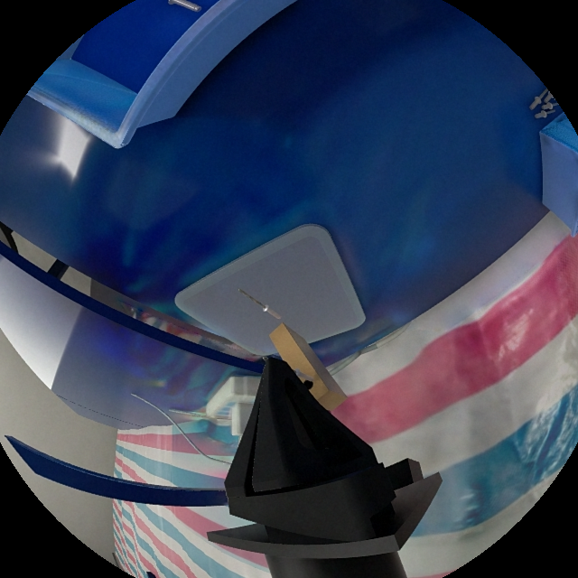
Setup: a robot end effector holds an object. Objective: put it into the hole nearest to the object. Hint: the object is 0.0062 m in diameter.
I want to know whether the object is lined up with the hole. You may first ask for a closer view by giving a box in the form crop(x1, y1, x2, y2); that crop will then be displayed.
crop(260, 320, 360, 420)
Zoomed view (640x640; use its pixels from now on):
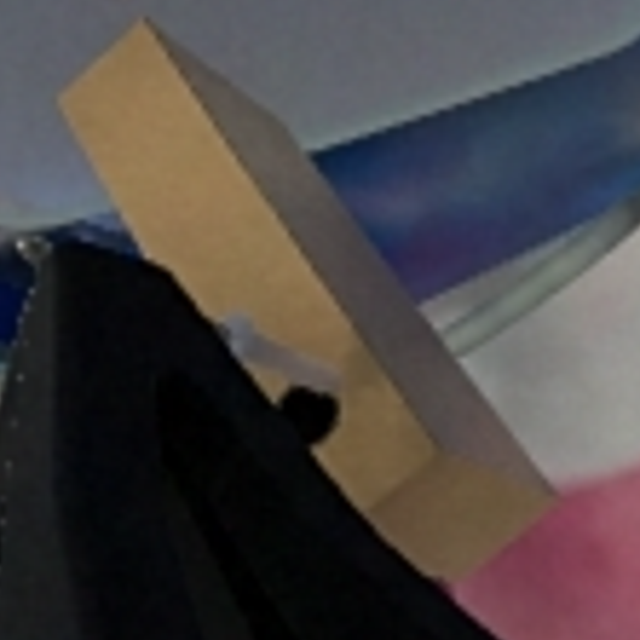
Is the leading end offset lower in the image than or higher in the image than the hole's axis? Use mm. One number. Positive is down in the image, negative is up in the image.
-4.5
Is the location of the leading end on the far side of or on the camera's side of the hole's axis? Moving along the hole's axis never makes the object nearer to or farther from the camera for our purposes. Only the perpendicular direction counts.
Camera's side
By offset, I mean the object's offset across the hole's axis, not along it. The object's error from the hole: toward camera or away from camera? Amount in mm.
Toward camera, 3.3 mm.
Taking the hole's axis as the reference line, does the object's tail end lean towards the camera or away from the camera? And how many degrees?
12° away
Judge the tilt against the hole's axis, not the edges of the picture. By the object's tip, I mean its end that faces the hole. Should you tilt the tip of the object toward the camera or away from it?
away
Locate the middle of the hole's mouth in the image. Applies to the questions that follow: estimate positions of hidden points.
(305, 414)
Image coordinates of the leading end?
(337, 384)
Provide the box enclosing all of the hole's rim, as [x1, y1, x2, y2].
[278, 384, 334, 444]
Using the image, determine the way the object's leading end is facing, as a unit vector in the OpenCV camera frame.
[0.69, 0.52, 0.50]
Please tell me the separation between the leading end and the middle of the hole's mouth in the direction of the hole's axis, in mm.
2.0
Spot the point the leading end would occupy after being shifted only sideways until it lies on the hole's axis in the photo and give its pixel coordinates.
(297, 410)
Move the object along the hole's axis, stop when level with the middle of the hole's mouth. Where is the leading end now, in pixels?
(345, 388)
